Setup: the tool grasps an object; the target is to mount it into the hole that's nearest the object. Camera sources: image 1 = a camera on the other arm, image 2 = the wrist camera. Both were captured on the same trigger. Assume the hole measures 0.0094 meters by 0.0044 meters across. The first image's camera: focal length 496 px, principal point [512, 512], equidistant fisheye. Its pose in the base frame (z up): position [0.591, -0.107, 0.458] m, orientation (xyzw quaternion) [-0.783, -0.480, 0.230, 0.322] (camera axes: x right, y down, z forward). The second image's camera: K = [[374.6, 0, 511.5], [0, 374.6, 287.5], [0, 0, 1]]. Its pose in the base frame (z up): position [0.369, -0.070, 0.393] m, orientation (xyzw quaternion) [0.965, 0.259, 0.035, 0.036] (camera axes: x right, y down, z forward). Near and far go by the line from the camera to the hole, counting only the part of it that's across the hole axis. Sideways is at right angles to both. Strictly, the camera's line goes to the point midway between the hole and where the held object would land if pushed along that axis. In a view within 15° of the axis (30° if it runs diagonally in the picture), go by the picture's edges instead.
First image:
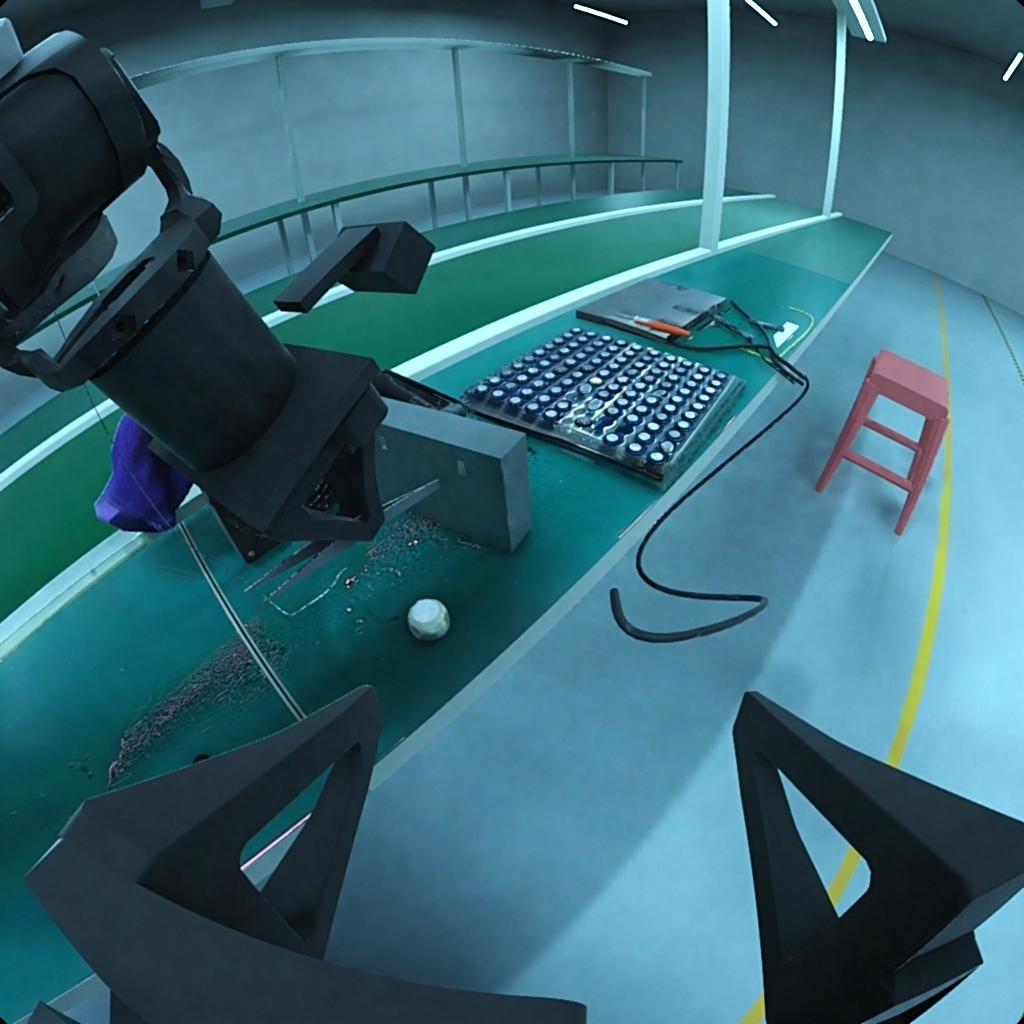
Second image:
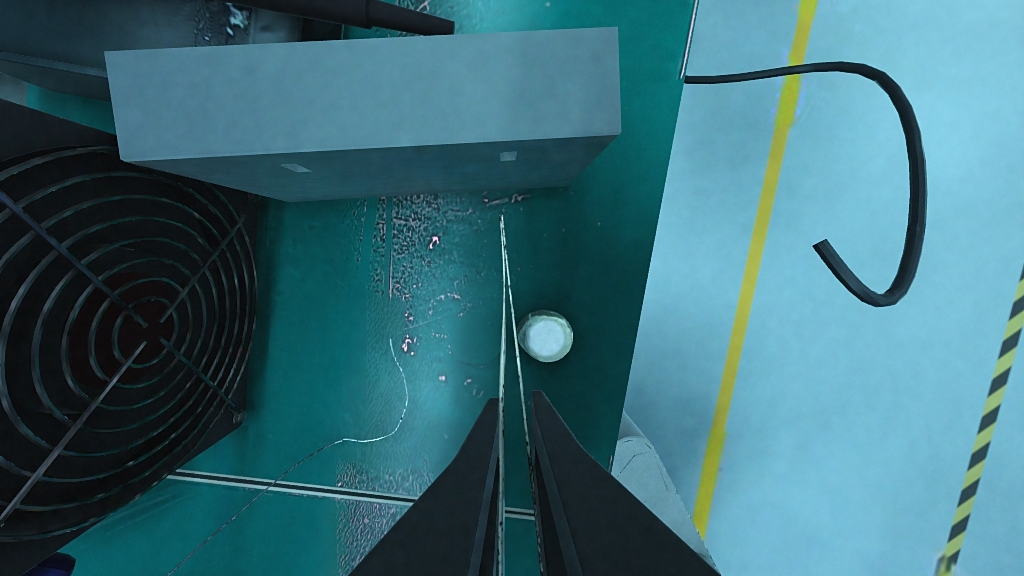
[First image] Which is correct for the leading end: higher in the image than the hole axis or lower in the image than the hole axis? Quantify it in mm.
higher, 2.8 mm

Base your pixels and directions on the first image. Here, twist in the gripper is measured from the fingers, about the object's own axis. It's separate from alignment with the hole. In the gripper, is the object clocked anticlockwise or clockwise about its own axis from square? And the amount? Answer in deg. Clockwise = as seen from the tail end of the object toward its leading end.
anticlockwise, 2 degrees

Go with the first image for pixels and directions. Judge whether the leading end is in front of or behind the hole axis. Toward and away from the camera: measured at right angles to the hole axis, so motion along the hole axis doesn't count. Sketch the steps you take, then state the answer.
The first image: leading end at [438, 483], hole at [461, 467]
The second image: leading end at [501, 217], hole at [508, 156]
Let g be the gap along the axis, d the offset away from the first image's camera, and s the offset downward in the first image
s ≈ -2.8 mm
In the first image it looks 16.4 mm out along the axis: 0.8 g + 0.6 d = 16.4
In the second image it looks -3.4 mm across the axis (right is positive): -0.69 d + 0.72 s = -3.4
Solving: g = 19.0 mm, d = 2.0 mm
Answer: behind

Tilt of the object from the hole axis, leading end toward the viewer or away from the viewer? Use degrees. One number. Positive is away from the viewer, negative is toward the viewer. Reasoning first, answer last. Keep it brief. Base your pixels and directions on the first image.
If it were straight, the object would be seen about 56° from end-on
It's seen about 46° from end-on
Its tail end leans 56 - 46 = 10° toward the viewer, so its leading end points away from the viewer
Answer: 10

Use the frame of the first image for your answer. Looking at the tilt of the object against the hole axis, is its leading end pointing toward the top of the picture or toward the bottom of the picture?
down

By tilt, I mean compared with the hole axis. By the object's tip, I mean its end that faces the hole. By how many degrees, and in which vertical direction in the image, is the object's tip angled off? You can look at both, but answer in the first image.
10° down

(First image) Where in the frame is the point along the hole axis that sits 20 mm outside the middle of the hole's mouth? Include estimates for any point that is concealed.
[442, 486]

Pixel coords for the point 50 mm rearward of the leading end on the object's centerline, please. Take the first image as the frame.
[379, 517]

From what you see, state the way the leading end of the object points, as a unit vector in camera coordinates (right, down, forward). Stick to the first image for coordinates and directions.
[0.52, -0.40, 0.76]

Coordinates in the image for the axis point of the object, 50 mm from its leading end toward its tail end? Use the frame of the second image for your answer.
[510, 375]

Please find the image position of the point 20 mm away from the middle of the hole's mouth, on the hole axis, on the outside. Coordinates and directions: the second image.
[512, 219]

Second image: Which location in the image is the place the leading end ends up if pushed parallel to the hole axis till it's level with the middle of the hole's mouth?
[497, 156]

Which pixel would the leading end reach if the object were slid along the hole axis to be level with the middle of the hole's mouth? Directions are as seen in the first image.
[456, 465]
